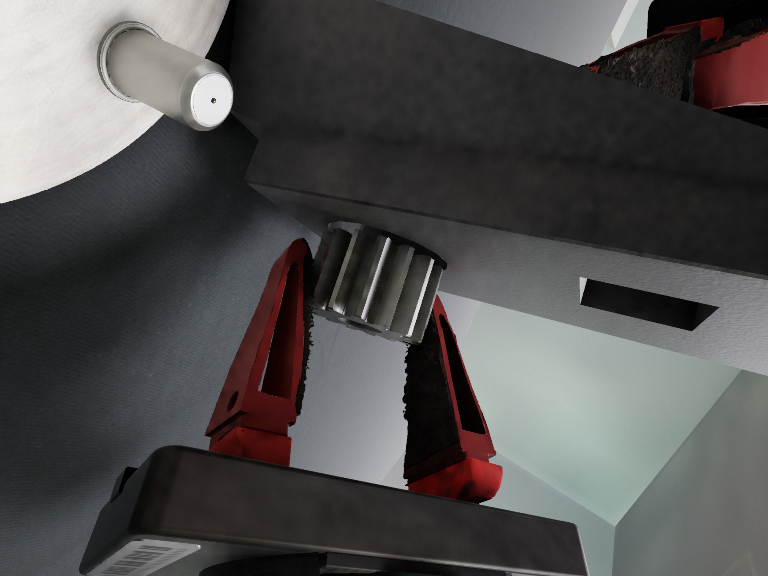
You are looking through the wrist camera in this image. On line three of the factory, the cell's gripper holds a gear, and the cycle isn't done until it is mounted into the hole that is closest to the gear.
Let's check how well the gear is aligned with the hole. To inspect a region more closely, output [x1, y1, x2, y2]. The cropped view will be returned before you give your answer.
[270, 150, 510, 390]
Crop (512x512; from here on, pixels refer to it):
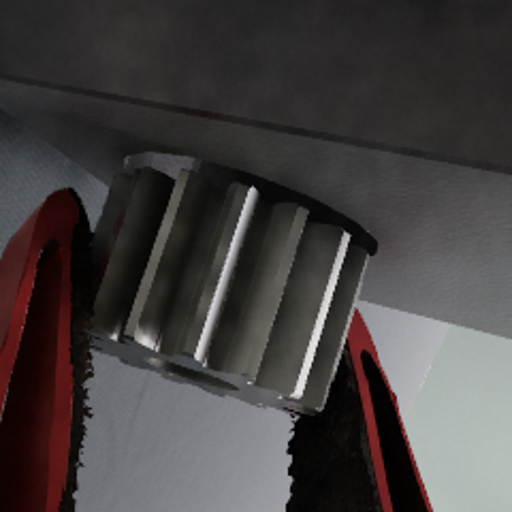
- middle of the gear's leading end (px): [241, 223]
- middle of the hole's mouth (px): [250, 209]
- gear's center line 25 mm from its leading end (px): [191, 372]
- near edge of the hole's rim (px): [261, 177]
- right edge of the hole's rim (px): [376, 254]
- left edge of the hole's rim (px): [122, 164]
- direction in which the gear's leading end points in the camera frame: [0.30, -0.93, 0.19]
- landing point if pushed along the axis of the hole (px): [247, 205]
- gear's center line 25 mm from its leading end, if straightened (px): [188, 372]
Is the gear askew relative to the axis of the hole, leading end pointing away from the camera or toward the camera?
away
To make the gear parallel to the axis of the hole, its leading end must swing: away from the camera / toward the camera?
toward
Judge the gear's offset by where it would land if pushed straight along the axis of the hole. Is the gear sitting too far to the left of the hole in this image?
Yes
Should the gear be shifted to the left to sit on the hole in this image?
No
